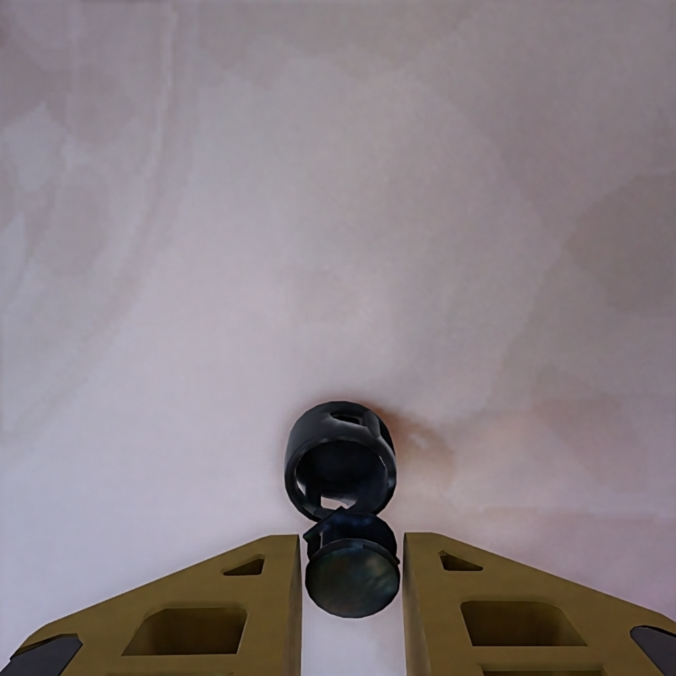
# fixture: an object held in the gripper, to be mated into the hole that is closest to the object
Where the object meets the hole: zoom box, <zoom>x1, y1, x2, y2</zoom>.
<zoom>210, 376, 510, 676</zoom>
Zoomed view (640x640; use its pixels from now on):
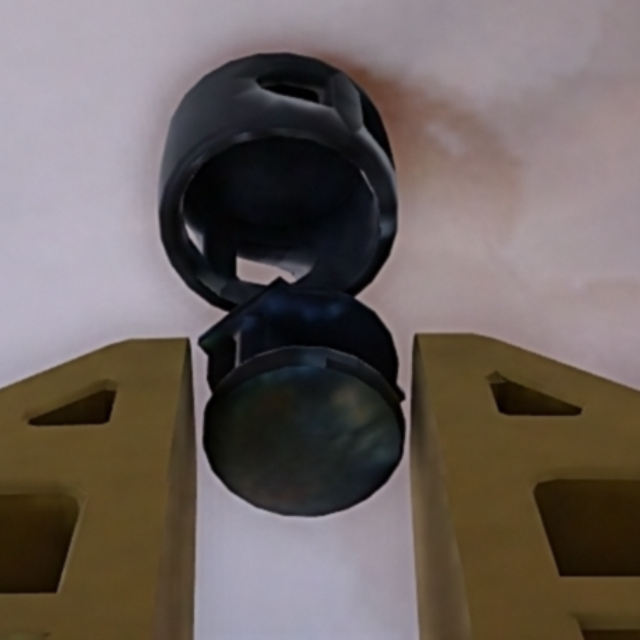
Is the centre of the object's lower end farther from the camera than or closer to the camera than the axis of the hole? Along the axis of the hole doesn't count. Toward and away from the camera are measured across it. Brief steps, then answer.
Leading end at (302, 362), hole at (278, 226)
Gap along the axis ≈ 0.8 mm
Pushed straight in, it lands at (301, 354)
Its miss has a component of 129.6 px farther from the camera
Scale that way ≈ 12.33 px/mm
Offset = 129.6 / 12.33 = 10.5 mm
Final answer: Farther
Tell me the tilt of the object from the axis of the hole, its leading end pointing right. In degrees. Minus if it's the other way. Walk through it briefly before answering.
Leading end at (302, 362)
10 mm back along its center line: (304, 471)
If it were straight, that would be at (307, 467)
The difference has a component of 3.2 px left
At about 16.07 px/mm, that's 3.2 / 16.07 = 0.2 mm
Its back end leans asin(0.2 / 10) = 1° that way, so its leading end points right
Final answer: 1
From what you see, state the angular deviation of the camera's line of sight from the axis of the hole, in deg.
33
